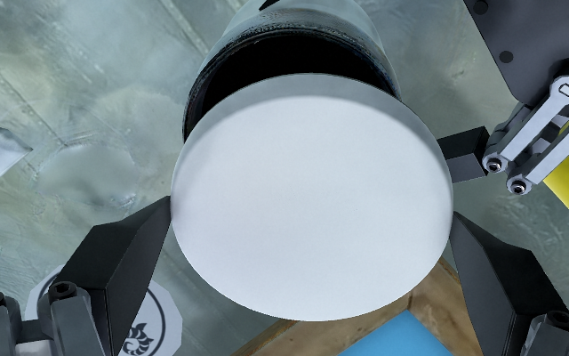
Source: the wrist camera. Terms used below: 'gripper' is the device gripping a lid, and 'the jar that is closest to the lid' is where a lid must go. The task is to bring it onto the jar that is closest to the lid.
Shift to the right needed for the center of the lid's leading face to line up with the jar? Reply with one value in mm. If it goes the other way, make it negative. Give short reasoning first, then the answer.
Leading end at (310, 200), jar at (293, 144)
Gap along the axis ≈ 39.1 mm
Pushed straight on, it lands at (311, 154)
Its miss has a component of 18.6 px to the right
Scale that way ≈ 2.62 px/mm
Offset = 18.6 / 2.62 = 7.1 mm
Answer: -7.1
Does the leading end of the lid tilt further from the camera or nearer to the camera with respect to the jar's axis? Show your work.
If it were straight, the lid would be seen about 26° from end-on
It's seen about 35° from end-on
Its back end leans 35 - 26 = 9° further from the camera, so its leading end points nearer to the camera
Answer: nearer
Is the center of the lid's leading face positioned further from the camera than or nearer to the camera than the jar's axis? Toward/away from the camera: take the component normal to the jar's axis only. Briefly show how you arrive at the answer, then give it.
Leading end at (310, 200), jar at (293, 144)
Gap along the axis ≈ 39.1 mm
Pushed straight on, it lands at (311, 154)
Its miss has a component of 9.6 px further from the camera
Scale that way ≈ 2.44 px/mm
Offset = 9.6 / 2.44 = 3.9 mm
Answer: further
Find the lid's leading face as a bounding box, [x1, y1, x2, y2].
[175, 73, 448, 298]
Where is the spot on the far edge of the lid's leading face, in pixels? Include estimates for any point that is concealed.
(303, 298)
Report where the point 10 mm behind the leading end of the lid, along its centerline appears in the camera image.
(309, 218)
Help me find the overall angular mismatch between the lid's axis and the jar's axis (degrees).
9°
